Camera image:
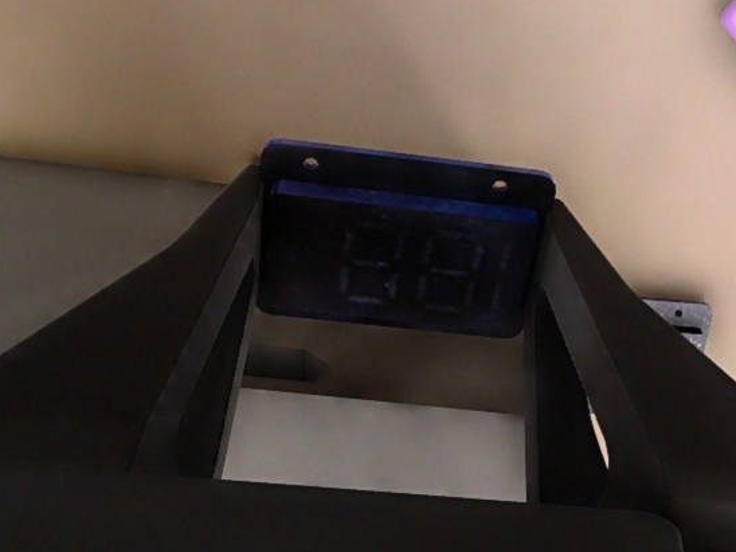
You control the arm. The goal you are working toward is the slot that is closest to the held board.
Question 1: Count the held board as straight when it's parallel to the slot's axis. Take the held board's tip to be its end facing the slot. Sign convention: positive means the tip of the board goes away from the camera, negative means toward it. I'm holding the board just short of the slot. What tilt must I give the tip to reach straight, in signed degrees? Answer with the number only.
-12.2
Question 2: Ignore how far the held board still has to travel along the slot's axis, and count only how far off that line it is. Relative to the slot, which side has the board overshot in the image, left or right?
Right
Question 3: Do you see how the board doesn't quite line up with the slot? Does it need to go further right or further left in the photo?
It needs to go further left.
